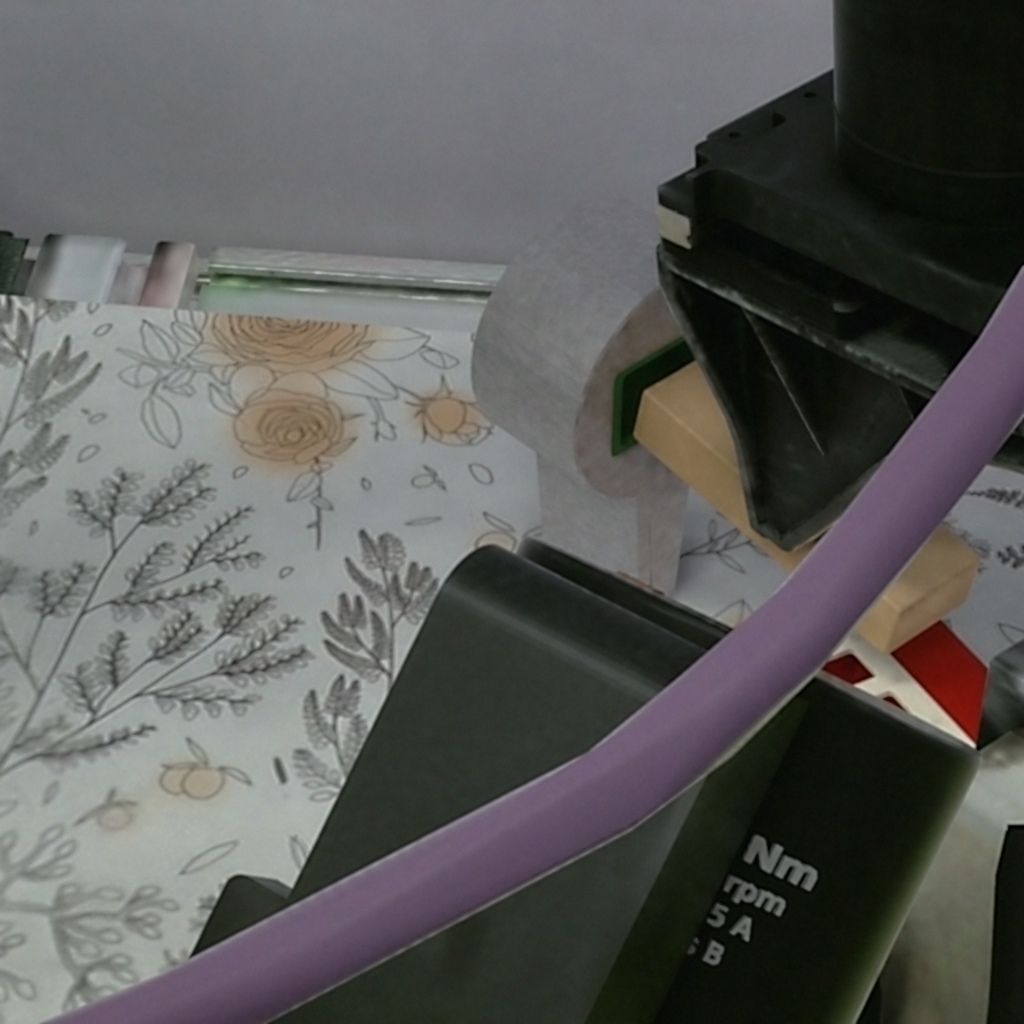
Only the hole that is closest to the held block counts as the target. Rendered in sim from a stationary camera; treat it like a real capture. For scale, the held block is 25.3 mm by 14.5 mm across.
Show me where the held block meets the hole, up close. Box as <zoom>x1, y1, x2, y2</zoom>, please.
<zoom>434, 160, 1024, 750</zoom>
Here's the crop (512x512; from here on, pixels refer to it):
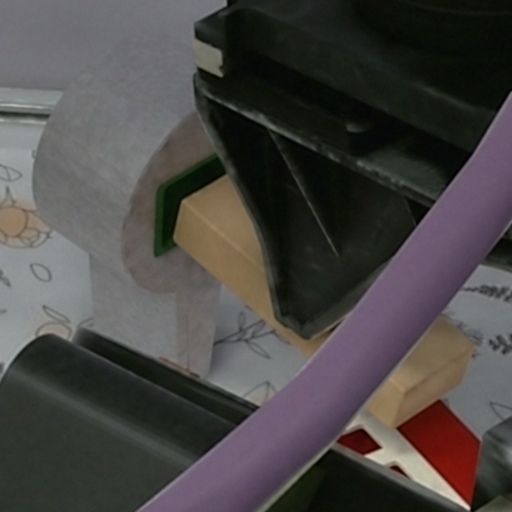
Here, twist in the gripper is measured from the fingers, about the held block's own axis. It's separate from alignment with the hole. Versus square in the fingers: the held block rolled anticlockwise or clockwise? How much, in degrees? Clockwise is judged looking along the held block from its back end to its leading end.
clockwise, 1°
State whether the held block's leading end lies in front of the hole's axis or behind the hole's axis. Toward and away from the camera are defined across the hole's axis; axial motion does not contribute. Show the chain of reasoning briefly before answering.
Leading end at [212, 198], hole at [206, 193]
Gap along the axis ≈ 2.8 mm
Pushed straight in, it lands at [204, 193]
Its miss has a component of 1.5 px toward the viewer
Scale that way ≈ 2.16 px/mm
Offset = 1.5 / 2.16 = 0.7 mm
Final answer: in front
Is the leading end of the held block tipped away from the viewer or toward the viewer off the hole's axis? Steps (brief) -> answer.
If it were straight, the held block would be seen about 58° from end-on
It's seen about 65° from end-on
Its back end leans 65 - 58 = 7° away from the viewer, so its leading end points toward the viewer
Final answer: toward
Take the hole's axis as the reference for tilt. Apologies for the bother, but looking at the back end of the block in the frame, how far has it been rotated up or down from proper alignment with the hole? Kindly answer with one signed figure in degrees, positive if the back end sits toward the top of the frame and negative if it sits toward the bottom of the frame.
-7°
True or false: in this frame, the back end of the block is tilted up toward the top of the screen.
False
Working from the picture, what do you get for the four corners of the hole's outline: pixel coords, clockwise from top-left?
[164, 188], [250, 136], [246, 198], [161, 249]
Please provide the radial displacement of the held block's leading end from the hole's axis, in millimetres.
0.8 mm
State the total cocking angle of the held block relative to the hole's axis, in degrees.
9°
